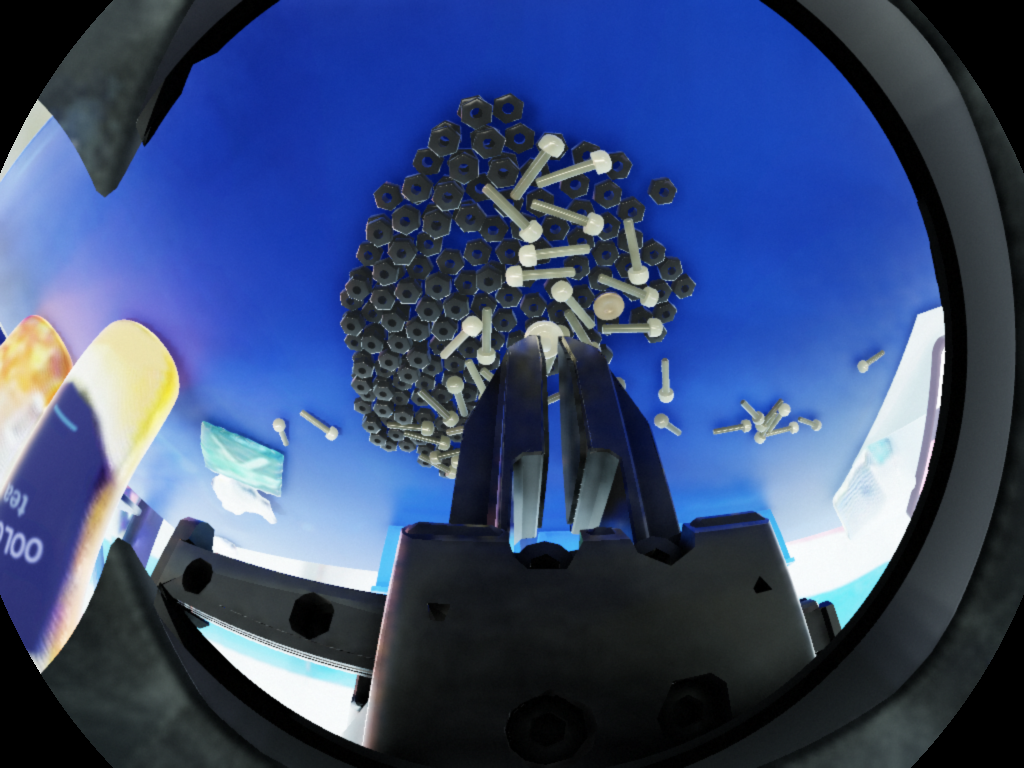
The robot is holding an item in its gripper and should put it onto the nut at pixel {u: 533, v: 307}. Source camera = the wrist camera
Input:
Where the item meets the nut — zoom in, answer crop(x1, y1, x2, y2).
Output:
crop(490, 270, 600, 380)
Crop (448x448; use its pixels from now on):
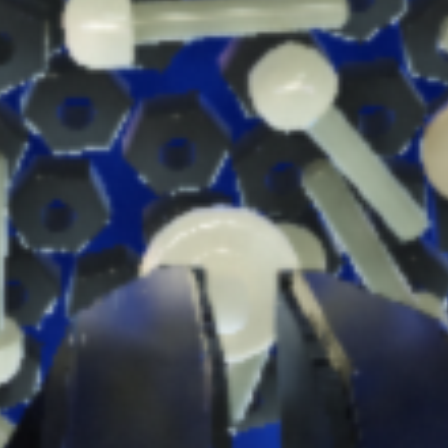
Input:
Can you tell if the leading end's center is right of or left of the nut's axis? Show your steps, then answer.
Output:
Leading end at [219, 281], nut at [178, 154]
Gap along the axis ≈ 12.7 mm
Pushed straight on, it lands at [207, 186]
Its miss has a component of 24.4 px right
Scale that way ≈ 12.82 px/mm
Offset = 24.4 / 12.82 = 1.9 mm
=> right
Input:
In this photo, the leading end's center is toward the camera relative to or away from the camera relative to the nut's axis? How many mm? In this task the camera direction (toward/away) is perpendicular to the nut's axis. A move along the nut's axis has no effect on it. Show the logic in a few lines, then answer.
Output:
Leading end at [219, 281], nut at [178, 154]
Gap along the axis ≈ 12.7 mm
Pushed straight on, it lands at [207, 186]
Its miss has a component of 35.3 px away from the camera
Scale that way ≈ 10.83 px/mm
Offset = 35.3 / 10.83 = 3.3 mm
=> away, 3.3 mm
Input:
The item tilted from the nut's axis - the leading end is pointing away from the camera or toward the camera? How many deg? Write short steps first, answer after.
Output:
If it were straight, the item would be seen about 36° from end-on
It's seen about 23° from end-on
Its tail end leans 36 - 23 = 13° toward the camera, so its leading end points away from the camera
=> away, 13 degrees
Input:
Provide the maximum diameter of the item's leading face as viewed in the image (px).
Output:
160 px
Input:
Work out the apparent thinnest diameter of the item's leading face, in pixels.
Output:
146 px
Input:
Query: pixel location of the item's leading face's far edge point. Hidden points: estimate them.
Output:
[227, 352]
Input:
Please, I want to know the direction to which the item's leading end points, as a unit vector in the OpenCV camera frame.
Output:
[0.01, -0.50, 0.87]
